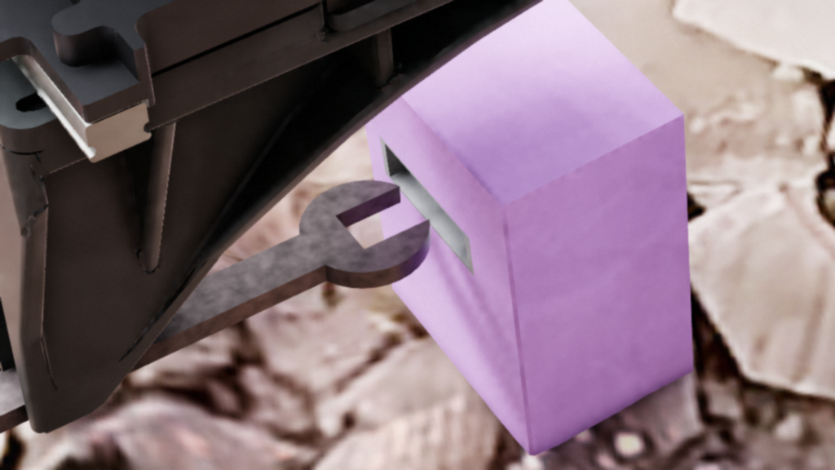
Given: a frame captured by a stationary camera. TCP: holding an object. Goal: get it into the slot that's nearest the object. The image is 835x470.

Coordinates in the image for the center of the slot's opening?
[426, 204]
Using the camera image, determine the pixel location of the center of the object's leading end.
[414, 210]
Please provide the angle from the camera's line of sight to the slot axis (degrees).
73
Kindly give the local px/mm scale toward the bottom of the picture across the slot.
5.6
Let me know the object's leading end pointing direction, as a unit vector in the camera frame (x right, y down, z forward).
[0.85, -0.40, 0.35]
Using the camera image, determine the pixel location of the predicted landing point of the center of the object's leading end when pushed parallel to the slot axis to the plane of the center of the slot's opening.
[426, 204]
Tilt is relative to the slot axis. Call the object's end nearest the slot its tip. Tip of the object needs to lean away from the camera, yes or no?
No
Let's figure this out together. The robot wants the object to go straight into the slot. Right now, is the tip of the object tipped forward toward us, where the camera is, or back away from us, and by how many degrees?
Back away from us, 4 degrees.
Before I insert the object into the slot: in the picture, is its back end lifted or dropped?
Lifted
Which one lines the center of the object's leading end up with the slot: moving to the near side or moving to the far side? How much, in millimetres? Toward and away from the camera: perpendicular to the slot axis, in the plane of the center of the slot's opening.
0.1 mm to the far side
